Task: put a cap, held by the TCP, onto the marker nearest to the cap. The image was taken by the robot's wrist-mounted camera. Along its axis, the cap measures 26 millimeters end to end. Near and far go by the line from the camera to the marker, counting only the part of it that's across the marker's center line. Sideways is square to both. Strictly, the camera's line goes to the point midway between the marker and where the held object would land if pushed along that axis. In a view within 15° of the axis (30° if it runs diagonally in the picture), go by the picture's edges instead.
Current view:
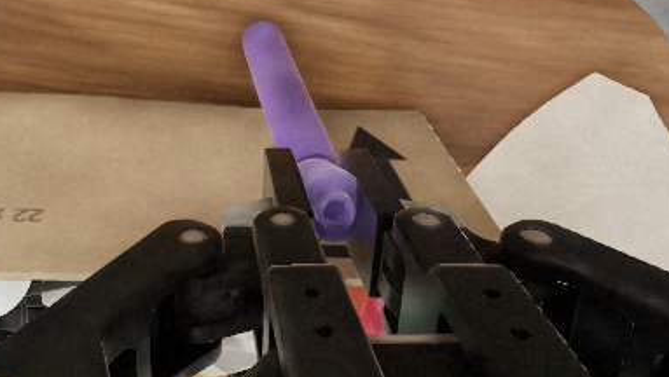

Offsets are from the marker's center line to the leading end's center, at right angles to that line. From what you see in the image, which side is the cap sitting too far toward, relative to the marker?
The left

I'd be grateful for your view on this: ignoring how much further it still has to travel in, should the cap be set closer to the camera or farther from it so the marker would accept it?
farther

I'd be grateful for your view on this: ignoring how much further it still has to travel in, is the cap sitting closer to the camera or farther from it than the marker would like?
closer

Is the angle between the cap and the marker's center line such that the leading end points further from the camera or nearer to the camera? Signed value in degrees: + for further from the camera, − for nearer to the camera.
+25
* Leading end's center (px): (313, 186)
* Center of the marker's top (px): (314, 174)
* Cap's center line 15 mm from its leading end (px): (325, 201)
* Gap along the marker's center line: 15.3 mm
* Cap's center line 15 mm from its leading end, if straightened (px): (327, 224)
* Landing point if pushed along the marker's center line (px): (302, 152)
